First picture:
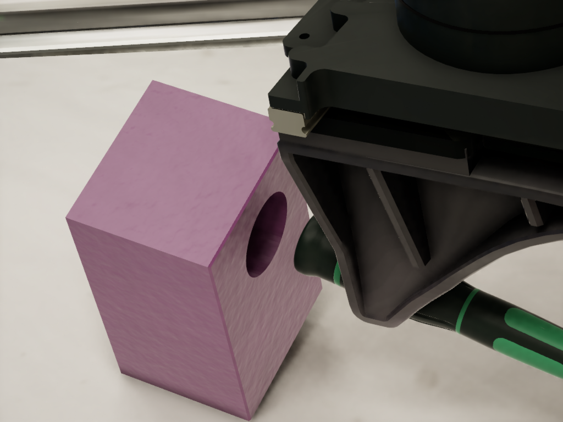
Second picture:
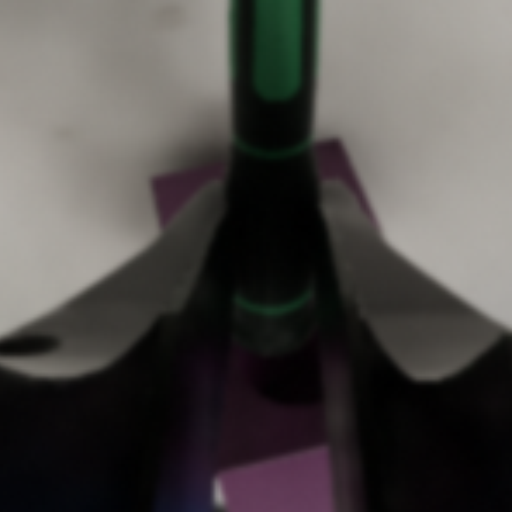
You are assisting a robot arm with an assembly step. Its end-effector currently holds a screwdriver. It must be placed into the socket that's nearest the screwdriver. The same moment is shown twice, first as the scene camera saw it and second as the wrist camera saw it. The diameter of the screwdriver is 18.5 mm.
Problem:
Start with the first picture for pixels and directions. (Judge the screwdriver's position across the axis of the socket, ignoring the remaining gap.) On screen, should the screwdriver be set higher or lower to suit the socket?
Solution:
lower
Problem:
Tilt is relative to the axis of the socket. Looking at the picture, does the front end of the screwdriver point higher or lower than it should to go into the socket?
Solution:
higher
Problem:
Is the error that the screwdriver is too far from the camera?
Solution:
Yes
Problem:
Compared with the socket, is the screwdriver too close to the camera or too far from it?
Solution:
Too far
